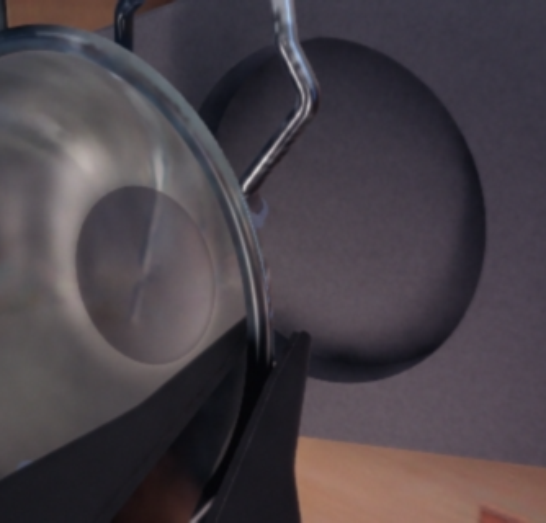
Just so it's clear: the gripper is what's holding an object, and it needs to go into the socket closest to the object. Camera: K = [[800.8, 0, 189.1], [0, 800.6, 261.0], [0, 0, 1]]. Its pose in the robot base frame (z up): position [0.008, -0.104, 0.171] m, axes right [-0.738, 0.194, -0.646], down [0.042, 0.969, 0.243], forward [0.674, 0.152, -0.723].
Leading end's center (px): [142, 274]
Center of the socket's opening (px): [312, 217]
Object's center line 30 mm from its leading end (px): [36, 304]
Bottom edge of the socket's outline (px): [373, 381]
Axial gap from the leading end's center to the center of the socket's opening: 36.5 mm
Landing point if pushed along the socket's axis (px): [245, 236]
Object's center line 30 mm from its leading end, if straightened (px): [30, 315]
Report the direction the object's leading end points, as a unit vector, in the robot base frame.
[0.08, 0.07, -0.99]
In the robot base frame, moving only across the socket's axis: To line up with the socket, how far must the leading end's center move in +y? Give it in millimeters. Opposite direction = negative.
-3.0
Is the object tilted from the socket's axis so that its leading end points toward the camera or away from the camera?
Away
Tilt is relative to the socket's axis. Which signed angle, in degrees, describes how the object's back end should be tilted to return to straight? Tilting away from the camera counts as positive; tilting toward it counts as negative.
+5.4°
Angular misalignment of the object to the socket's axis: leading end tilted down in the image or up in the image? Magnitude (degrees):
Down, 3.0 degrees
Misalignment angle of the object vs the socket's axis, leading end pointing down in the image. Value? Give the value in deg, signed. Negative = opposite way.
3.0
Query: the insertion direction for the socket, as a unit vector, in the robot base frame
[0.00, 0.00, -1.00]
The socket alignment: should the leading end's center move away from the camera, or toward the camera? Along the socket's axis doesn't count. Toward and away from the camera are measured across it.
Toward
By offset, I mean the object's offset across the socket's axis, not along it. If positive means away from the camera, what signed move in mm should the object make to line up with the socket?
-20.0 mm
